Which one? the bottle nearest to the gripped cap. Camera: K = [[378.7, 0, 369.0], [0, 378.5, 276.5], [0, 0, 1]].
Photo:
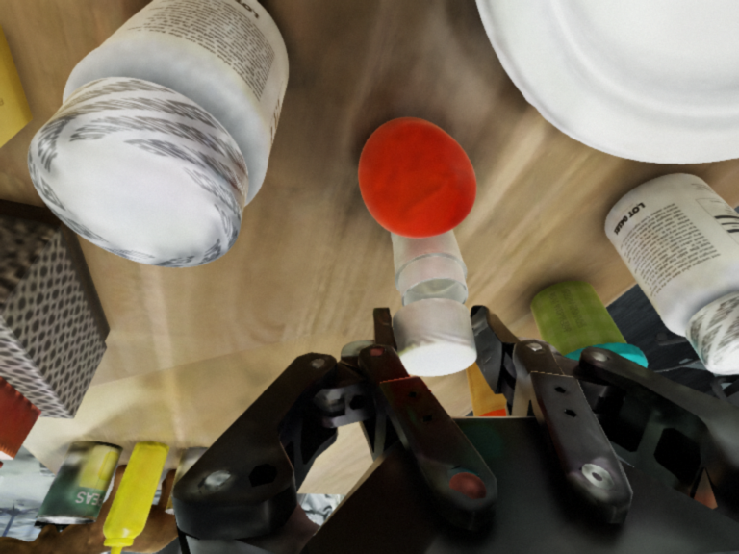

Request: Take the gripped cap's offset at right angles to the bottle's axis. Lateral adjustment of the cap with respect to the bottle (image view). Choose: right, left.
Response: Right
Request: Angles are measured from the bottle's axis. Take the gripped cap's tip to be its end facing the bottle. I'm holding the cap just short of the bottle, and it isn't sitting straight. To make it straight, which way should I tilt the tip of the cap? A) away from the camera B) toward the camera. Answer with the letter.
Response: A
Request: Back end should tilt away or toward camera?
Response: toward
